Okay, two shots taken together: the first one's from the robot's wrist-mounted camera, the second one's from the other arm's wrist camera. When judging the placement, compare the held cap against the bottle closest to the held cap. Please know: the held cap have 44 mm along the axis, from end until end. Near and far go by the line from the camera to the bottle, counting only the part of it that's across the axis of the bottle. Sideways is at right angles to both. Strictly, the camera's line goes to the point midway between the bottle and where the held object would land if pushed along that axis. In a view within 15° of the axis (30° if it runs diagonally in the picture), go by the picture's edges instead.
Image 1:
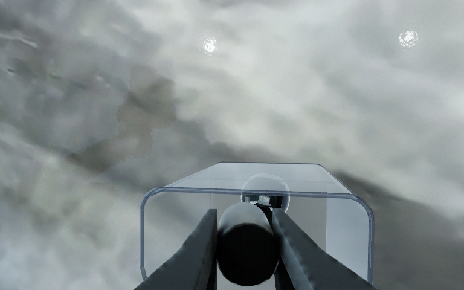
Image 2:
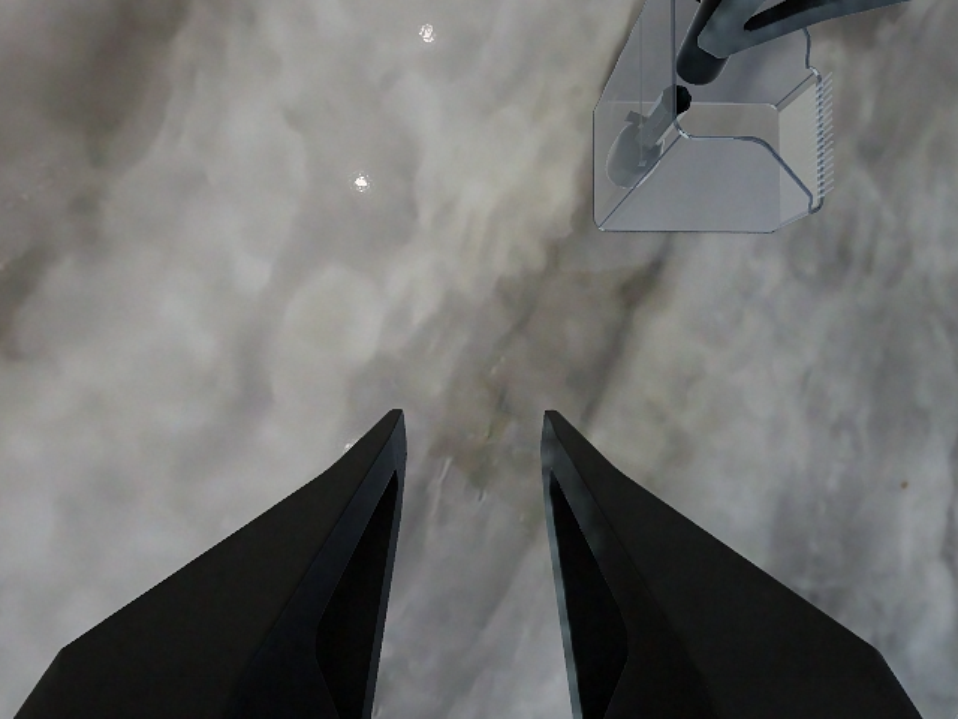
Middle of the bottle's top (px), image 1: [259, 218]
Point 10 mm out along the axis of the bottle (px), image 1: [257, 223]

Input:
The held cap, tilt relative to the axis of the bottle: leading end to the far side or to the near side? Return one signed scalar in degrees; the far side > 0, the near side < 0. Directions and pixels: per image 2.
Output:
-4
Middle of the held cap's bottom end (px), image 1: [243, 226]
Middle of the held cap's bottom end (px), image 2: [698, 64]
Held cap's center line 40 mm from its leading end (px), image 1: [247, 251]

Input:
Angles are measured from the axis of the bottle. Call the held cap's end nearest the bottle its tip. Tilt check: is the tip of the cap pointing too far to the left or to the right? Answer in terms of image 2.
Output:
right

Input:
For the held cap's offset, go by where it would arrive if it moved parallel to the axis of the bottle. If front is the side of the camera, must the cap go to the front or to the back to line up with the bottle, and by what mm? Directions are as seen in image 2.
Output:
To the back, 5.9 mm.

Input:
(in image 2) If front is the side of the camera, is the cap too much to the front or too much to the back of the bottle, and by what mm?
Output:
Too much to the front, 5.9 mm.
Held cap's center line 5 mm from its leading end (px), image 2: [703, 55]
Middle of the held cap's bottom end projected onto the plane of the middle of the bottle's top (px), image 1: [251, 208]
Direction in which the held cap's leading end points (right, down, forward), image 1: [0.01, 0.06, 1.00]
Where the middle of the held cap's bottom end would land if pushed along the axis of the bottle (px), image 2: [667, 106]
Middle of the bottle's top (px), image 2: [676, 99]
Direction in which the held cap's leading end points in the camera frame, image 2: [0.08, 0.18, 0.98]

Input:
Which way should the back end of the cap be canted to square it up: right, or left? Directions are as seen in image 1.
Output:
It should be canted left.

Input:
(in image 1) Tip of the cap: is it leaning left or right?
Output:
Left.
